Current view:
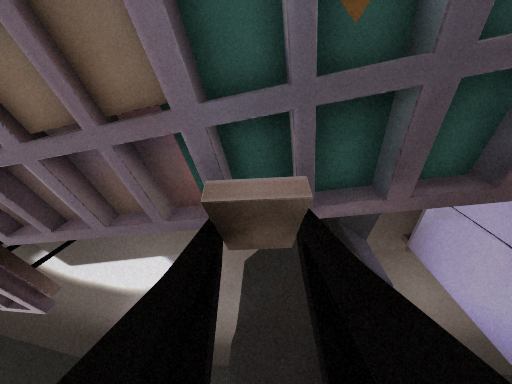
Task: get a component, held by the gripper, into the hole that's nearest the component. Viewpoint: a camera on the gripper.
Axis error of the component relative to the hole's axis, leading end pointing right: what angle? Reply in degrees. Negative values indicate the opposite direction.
-5.4
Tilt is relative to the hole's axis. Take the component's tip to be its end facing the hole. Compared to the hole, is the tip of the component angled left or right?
Left.
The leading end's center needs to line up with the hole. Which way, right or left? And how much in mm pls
Left, 1.4 mm
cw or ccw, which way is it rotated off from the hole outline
cw
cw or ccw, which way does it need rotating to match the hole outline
ccw
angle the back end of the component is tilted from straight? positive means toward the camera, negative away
-18.1°
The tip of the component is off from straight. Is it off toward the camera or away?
toward
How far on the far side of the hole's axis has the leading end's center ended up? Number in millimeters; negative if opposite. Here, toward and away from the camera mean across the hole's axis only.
+11.4
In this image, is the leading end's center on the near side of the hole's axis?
No
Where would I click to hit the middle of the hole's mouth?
[258, 173]
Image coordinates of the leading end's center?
[258, 212]
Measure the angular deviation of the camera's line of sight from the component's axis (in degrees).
60.9 degrees
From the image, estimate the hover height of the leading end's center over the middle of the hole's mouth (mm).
19.5 mm
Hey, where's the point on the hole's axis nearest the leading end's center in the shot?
[256, 193]
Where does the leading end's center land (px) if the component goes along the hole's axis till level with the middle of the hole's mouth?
[259, 190]
